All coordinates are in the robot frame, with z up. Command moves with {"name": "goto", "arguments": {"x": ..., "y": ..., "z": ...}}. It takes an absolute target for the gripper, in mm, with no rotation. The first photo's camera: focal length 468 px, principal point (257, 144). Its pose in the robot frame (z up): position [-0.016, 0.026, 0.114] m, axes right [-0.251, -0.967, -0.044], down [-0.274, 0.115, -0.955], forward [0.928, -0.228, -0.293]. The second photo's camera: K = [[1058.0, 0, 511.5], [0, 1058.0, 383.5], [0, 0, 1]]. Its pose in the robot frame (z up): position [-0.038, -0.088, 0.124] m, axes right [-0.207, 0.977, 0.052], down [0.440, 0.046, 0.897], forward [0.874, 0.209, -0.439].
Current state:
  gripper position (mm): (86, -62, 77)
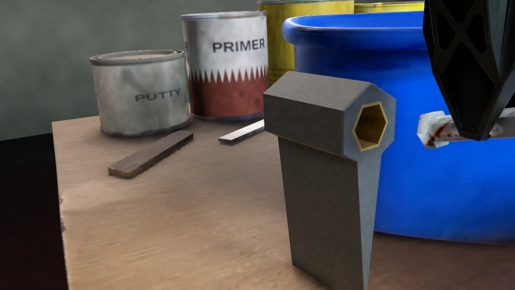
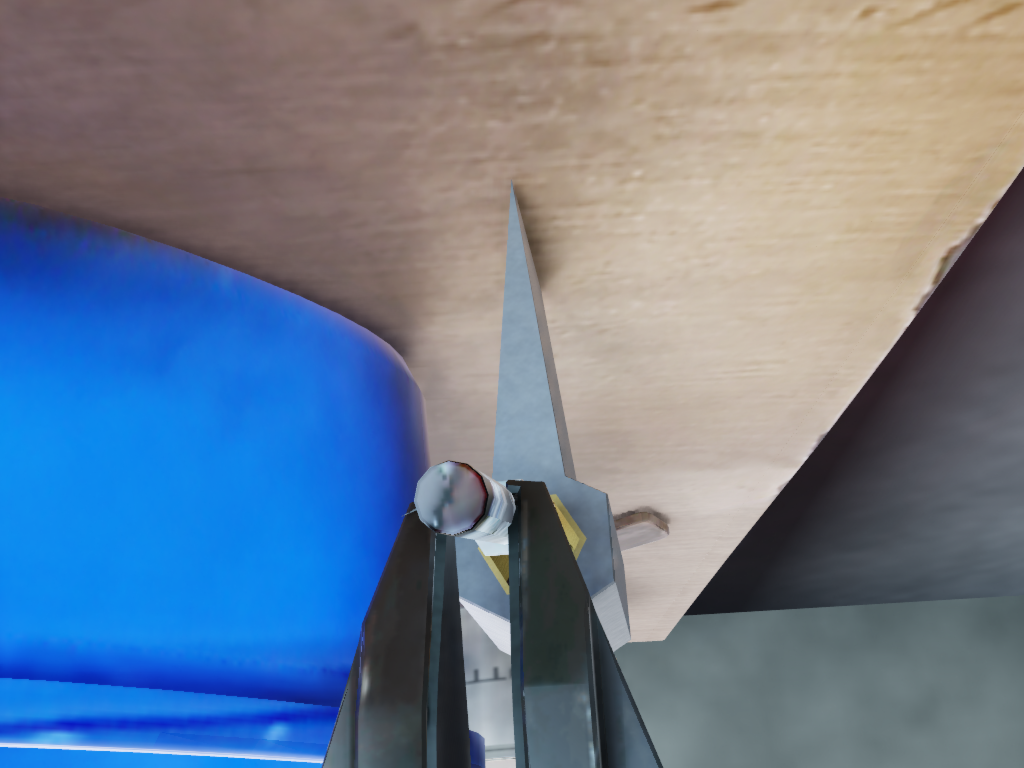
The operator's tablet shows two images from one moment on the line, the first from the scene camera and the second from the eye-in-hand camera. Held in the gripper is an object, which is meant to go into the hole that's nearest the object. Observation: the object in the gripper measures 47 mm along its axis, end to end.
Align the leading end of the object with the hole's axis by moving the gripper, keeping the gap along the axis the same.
{"name": "goto", "arguments": {"x": 86, "y": -61, "z": 74}}
